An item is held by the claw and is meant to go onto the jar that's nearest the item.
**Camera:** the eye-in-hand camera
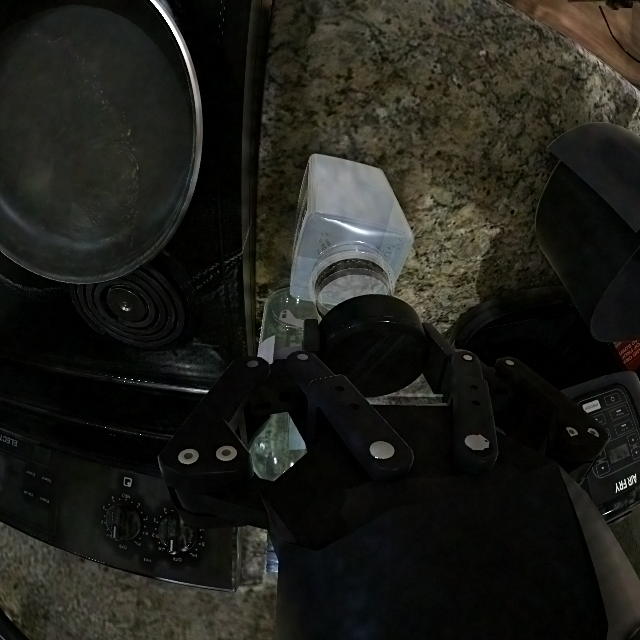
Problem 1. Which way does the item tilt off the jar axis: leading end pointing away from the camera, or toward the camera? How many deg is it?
Away, 6°
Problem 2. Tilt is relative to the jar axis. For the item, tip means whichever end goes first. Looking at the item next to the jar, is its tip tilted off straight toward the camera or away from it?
Its tip is tilted off away from the camera.
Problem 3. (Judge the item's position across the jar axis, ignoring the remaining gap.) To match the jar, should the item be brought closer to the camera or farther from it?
Farther
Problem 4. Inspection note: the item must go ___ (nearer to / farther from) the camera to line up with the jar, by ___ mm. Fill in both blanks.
Farther from, 8.7 mm
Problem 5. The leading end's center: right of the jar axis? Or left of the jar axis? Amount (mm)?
Right, 5.8 mm
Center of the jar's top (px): [354, 304]
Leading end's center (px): [369, 336]
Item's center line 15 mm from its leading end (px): [373, 358]
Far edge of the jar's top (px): [358, 331]
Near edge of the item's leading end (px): [363, 293]
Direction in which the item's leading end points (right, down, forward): [-0.01, -0.65, 0.76]
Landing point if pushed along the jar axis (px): [362, 292]
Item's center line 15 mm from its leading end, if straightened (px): [372, 360]
